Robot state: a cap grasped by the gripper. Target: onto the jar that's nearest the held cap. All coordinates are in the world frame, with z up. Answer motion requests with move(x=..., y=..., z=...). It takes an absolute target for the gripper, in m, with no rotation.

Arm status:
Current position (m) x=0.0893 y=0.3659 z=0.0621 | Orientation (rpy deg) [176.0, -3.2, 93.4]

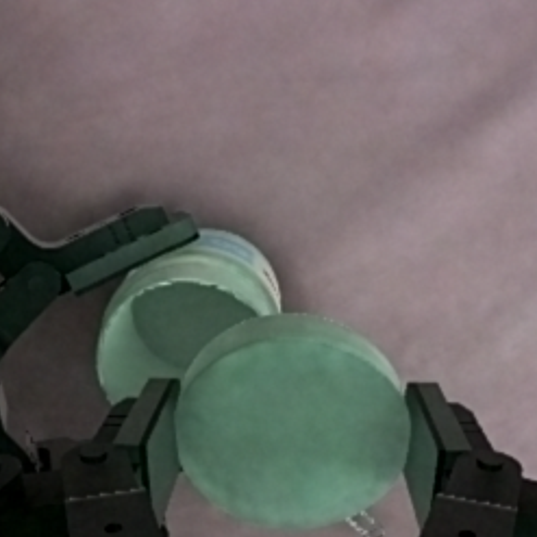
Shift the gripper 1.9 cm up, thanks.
move(x=0.0893, y=0.3659, z=0.0811)
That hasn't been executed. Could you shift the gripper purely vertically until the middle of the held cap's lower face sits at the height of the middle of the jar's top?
move(x=0.0893, y=0.3659, z=0.0545)
